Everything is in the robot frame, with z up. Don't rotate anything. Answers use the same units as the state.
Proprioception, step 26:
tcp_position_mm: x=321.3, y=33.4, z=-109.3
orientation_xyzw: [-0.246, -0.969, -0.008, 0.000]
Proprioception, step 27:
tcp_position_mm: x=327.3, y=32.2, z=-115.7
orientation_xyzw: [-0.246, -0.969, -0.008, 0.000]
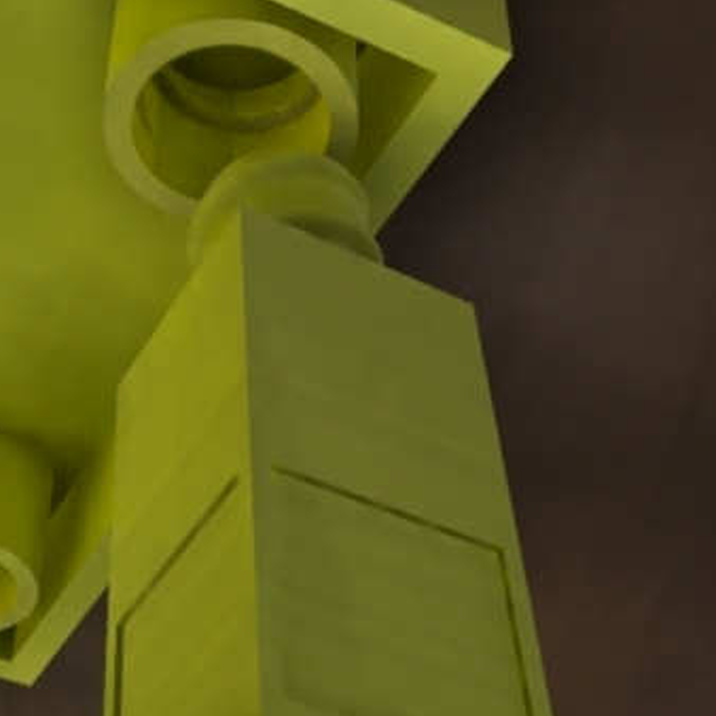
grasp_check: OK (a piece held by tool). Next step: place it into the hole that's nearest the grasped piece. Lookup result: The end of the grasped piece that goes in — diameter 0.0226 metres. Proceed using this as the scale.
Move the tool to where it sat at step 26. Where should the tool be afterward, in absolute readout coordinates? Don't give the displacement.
x=321.3, y=33.4, z=-109.3
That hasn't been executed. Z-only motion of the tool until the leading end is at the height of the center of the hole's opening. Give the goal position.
x=327.3, y=32.2, z=-122.7
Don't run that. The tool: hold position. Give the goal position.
x=327.3, y=32.2, z=-115.7
